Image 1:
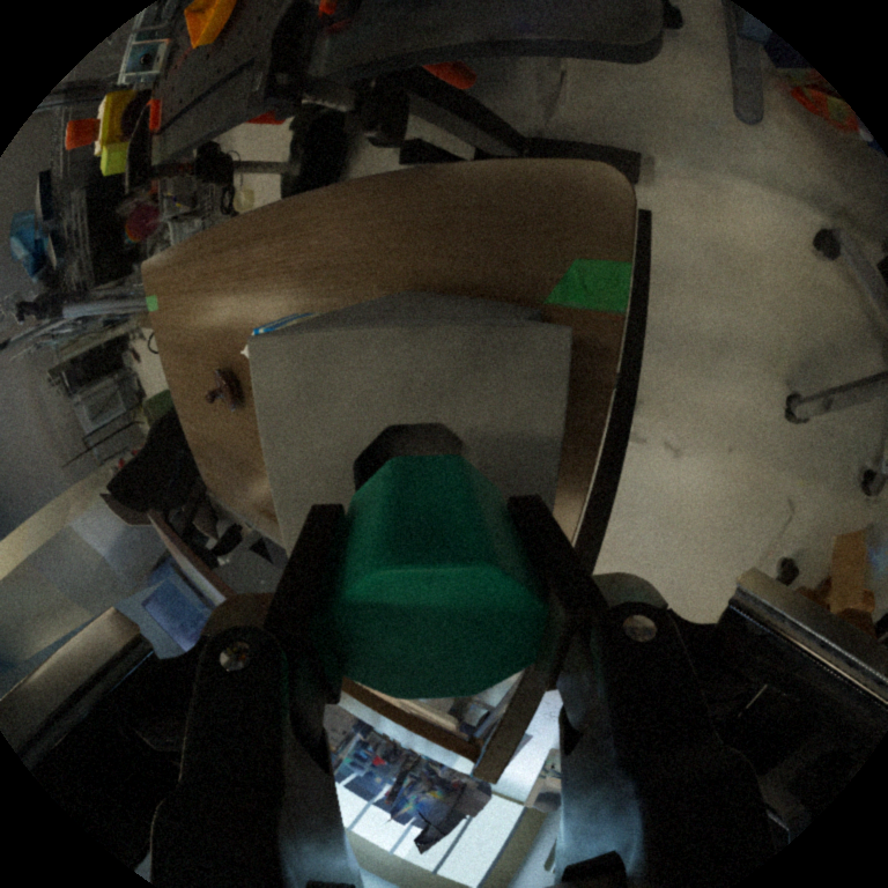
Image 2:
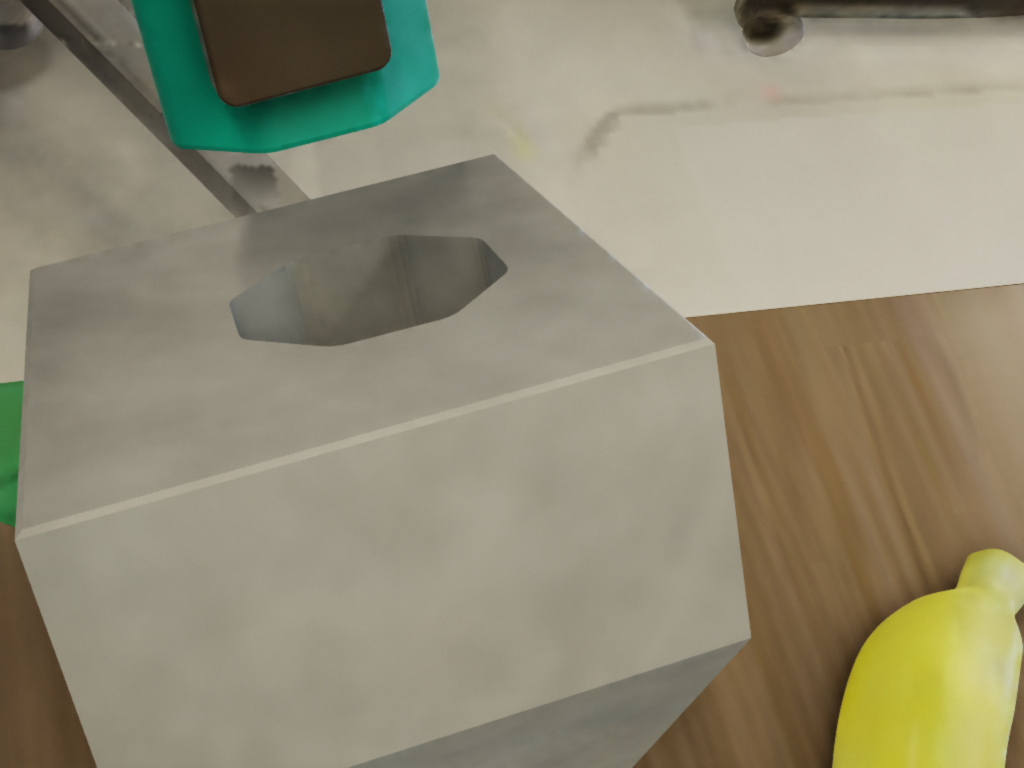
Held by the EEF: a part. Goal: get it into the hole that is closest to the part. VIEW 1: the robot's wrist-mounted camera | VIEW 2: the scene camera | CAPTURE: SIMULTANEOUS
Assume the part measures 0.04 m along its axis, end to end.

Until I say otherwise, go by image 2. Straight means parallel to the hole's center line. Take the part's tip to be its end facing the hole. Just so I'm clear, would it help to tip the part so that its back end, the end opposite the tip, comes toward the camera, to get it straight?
No
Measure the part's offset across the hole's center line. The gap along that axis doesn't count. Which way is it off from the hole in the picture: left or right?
Left
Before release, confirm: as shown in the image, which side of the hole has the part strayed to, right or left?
Left
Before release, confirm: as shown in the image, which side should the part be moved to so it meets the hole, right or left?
Right
